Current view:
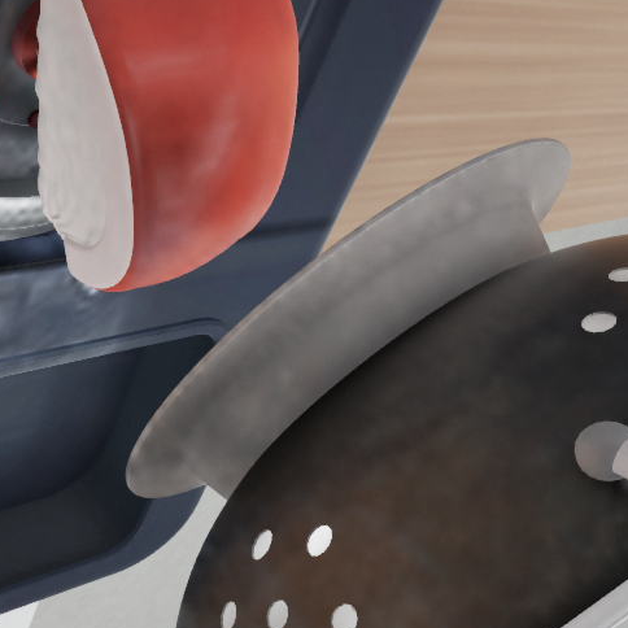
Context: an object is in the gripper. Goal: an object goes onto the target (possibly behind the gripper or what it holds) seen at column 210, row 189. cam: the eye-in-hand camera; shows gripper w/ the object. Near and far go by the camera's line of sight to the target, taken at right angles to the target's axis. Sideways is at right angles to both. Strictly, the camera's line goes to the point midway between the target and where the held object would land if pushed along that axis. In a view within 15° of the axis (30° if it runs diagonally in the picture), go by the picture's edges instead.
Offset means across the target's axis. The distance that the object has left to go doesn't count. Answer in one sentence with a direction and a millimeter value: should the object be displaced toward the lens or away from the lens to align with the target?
It should be displaced 9.1 mm away from the lens.
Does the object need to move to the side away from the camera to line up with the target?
Yes
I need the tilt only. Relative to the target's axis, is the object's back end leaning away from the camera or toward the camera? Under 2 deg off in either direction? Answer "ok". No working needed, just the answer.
Away
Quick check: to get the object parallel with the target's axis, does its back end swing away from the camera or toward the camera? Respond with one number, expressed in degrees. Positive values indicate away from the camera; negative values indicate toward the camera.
-13
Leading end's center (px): (347, 329)
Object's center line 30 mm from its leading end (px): (513, 544)
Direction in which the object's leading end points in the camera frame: [-0.58, -0.79, 0.22]
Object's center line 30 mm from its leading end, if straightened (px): (530, 520)
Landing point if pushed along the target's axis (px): (182, 156)
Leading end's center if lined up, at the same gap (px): (368, 355)
